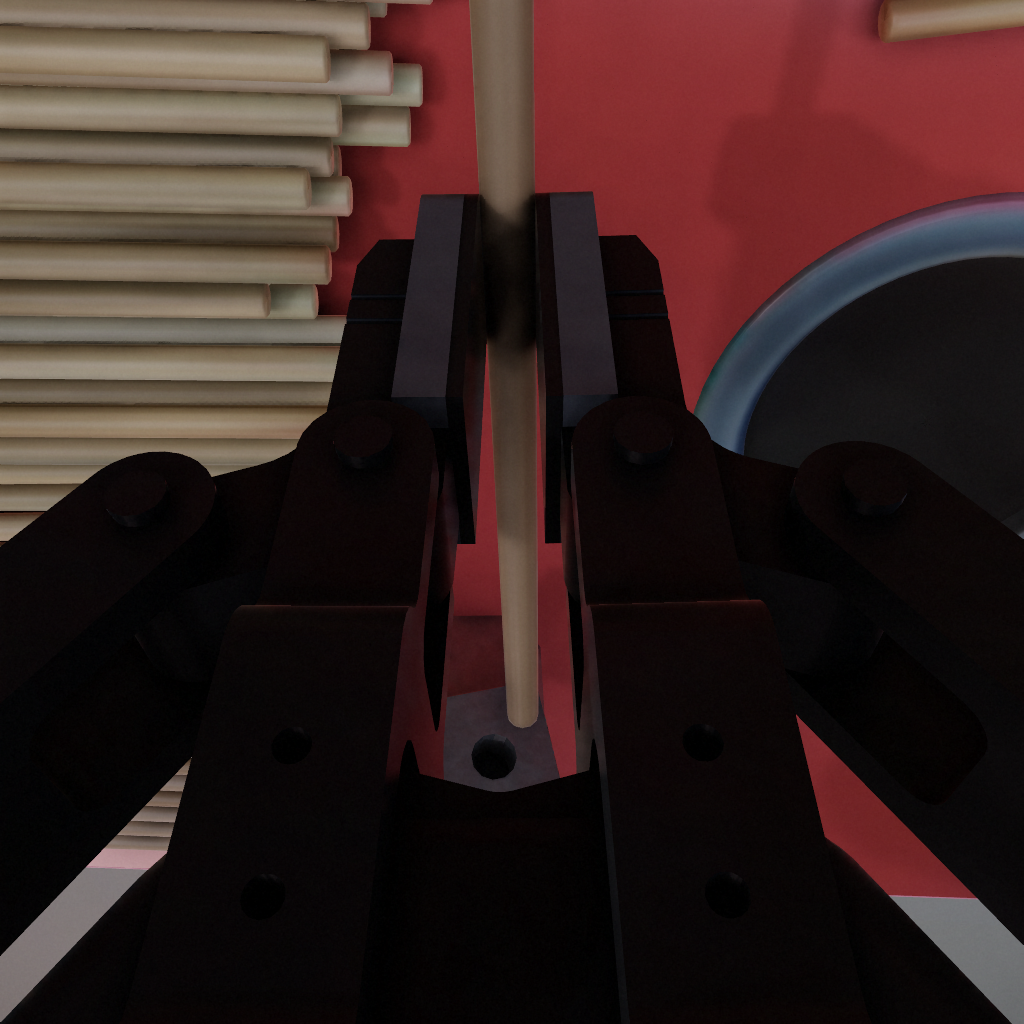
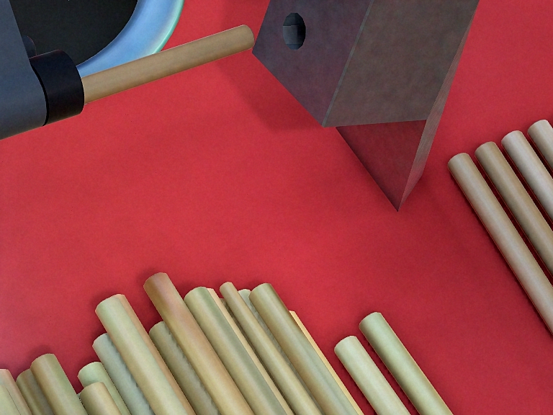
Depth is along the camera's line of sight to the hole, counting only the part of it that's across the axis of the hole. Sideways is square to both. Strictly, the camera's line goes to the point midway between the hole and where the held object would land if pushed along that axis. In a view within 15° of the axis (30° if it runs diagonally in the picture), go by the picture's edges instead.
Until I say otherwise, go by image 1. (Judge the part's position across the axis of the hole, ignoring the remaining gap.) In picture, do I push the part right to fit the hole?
No

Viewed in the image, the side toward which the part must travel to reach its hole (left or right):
Left

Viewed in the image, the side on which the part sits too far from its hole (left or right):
Right

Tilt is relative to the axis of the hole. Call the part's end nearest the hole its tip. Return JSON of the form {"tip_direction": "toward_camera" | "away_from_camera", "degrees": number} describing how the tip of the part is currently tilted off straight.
{"tip_direction": "toward_camera", "degrees": 9.8}

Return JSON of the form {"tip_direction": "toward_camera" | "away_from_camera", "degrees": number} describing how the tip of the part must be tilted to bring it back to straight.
{"tip_direction": "away_from_camera", "degrees": 9.8}

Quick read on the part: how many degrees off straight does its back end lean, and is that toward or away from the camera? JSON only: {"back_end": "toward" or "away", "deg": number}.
{"back_end": "away", "deg": 9.8}

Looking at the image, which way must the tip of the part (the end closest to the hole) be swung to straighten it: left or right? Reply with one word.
left

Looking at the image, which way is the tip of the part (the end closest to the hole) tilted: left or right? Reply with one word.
right

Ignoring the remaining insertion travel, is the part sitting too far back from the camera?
Yes.

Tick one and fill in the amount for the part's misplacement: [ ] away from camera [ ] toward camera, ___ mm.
Away from camera, 8.5 mm

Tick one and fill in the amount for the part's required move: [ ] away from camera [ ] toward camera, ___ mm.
Toward camera, 8.5 mm
